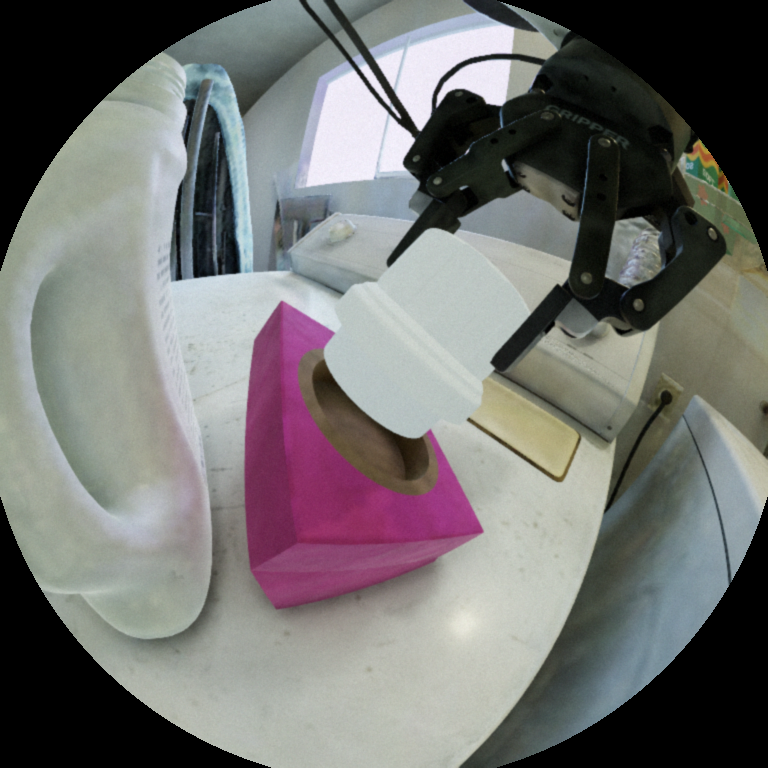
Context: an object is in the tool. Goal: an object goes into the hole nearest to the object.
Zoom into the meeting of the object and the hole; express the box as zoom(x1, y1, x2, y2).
zoom(190, 210, 520, 540)
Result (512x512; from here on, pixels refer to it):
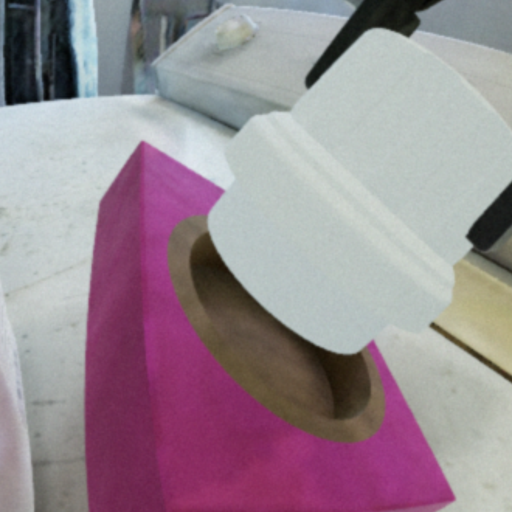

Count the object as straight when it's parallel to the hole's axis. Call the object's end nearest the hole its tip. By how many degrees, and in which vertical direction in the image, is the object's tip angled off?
2.1° down

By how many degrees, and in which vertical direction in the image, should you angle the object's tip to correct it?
2.1° up

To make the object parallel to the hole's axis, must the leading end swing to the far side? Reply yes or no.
yes

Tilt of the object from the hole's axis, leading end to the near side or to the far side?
near side

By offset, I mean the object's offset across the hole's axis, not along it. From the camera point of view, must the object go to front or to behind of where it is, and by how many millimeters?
To front, 15.1 mm

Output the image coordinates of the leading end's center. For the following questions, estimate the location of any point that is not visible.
[290, 275]

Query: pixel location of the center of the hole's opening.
[289, 316]

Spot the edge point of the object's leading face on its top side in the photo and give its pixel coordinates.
[219, 206]

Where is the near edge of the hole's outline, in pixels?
[245, 365]

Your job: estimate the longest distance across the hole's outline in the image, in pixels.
240

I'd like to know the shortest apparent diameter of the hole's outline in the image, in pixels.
104

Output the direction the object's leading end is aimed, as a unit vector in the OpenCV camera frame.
[-0.66, 0.69, 0.30]

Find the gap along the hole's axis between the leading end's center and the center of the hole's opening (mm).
2.3

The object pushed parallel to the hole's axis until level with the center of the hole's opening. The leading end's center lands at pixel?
[284, 280]

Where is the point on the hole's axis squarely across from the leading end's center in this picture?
[295, 310]

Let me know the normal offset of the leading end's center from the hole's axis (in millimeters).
17.0
